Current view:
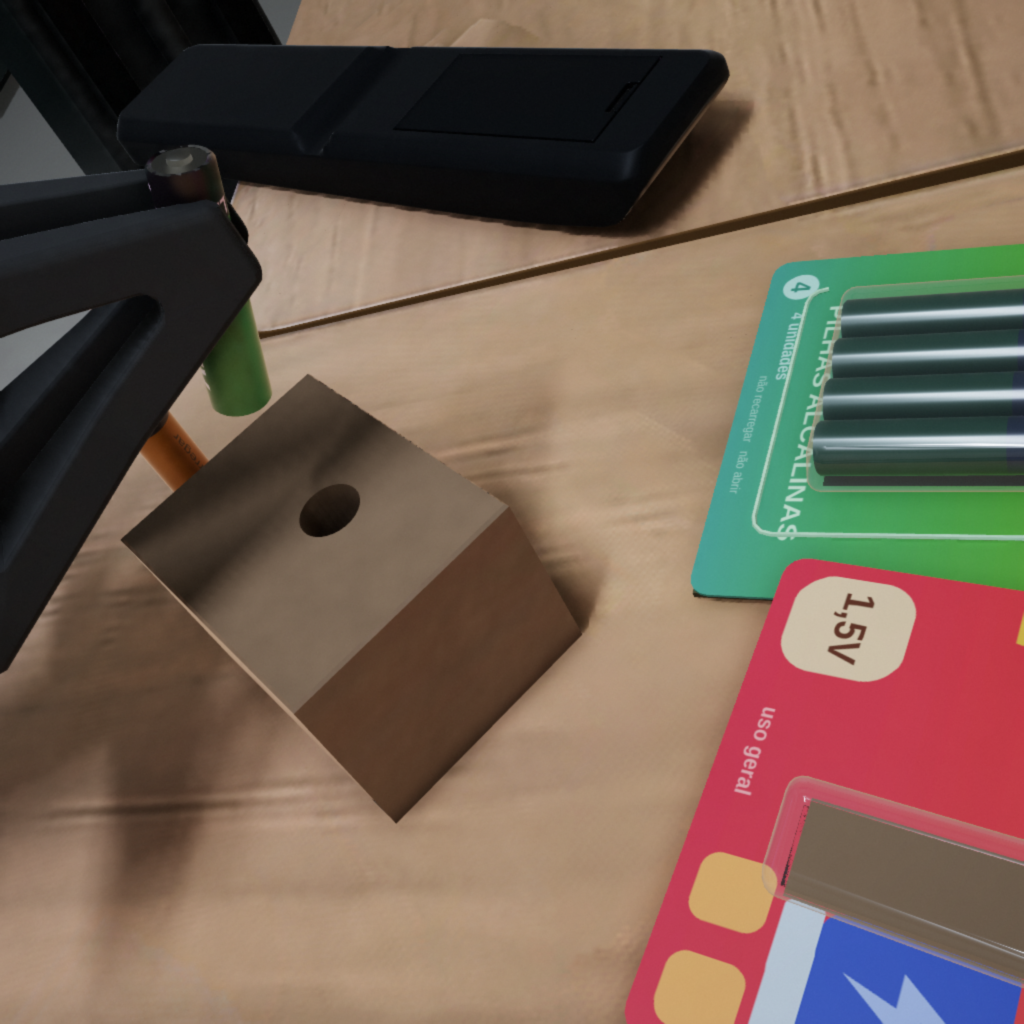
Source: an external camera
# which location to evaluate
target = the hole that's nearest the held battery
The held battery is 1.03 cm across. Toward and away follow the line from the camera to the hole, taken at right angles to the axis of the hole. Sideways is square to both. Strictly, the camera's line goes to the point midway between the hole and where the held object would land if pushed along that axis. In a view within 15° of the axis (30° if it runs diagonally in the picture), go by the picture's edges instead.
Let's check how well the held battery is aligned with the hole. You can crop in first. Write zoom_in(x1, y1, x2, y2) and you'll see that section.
zoom_in(140, 270, 420, 550)
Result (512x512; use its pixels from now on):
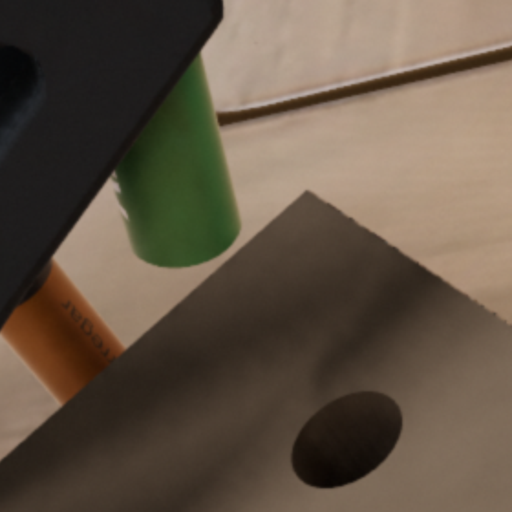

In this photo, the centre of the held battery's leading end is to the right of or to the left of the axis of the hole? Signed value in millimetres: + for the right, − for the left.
-1

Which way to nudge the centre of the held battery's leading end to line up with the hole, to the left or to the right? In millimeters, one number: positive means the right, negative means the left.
1

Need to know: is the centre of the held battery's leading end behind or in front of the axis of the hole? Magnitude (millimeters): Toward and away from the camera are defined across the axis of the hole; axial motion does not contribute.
behind, 7 mm

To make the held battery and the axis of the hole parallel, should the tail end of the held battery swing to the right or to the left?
left

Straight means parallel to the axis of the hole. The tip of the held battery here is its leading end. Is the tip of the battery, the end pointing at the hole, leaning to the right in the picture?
No
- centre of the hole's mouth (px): [346, 439]
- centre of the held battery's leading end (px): [186, 236]
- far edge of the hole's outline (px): [322, 407]
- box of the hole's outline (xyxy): [291, 391, 402, 488]
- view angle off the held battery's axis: 54°
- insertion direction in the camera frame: [0.35, 0.61, 0.71]
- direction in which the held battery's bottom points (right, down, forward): [0.07, 0.73, 0.68]
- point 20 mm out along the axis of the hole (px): [247, 304]
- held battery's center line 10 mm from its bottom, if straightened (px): [130, 160]
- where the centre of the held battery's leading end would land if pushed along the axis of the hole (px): [313, 408]
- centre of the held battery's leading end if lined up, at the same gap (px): [219, 265]
